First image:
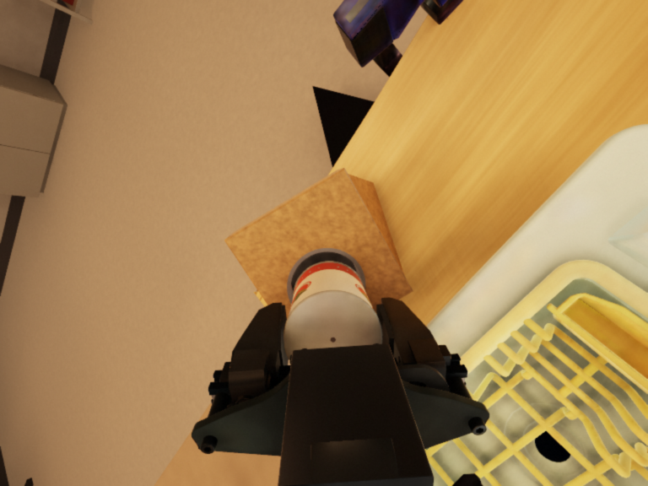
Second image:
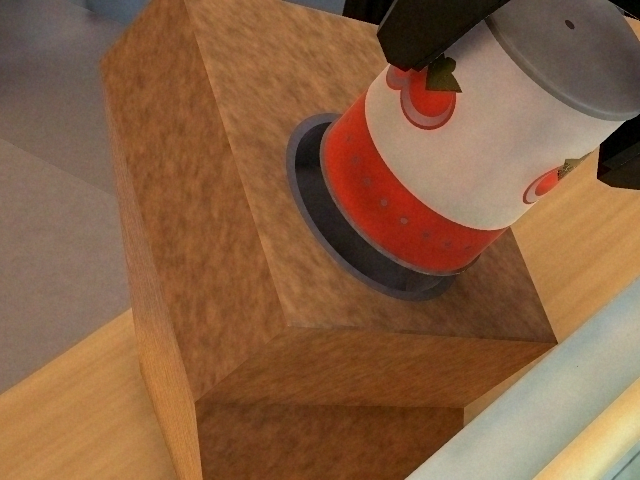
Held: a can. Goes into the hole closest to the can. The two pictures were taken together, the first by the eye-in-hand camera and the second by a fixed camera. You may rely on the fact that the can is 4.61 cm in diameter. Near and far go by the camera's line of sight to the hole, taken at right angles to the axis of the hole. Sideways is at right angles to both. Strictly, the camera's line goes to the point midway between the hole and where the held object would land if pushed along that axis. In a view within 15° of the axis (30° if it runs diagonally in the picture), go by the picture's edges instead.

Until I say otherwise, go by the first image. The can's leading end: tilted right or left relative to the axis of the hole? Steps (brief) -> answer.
Leading end at [329, 296]
50 mm back along its center line: [332, 330]
If it were straight, that would be at [340, 330]
The difference has a component of 7.9 px left
At about 2.05 px/mm, that's 7.9 / 2.05 = 3.9 mm
Its rear end leans asin(3.9 / 50) = 4° that way, so its leading end points right
Final answer: right
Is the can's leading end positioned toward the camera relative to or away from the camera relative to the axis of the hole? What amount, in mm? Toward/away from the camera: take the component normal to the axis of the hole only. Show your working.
The first image: leading end at [329, 296], hole at [326, 286]
The second image: leading end at [403, 192], hole at [375, 204]
Let g be the gap along the axis, d the offset away from the first image's camera, and s the offset to the right in the first image
s ≈ -0.3 mm
In the first image it looks 6.2 mm out along the axis: 0.32 g + 0.95 d = 6.2
In the second image it looks 6.7 mm out along the axis: 0.82 g - 0.41 d + 0.4 s = 6.7
Solving: g = 9.9 mm, d = 3.2 mm
Final answer: away, 3.2 mm
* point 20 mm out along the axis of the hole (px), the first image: [330, 296]
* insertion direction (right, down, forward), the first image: [-0.09, -0.18, 0.98]
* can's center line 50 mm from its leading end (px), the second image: [540, 54]
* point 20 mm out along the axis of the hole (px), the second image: [430, 157]
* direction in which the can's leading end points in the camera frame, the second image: [-0.54, 0.56, 0.63]
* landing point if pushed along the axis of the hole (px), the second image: [376, 215]
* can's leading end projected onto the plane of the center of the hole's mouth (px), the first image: [327, 291]
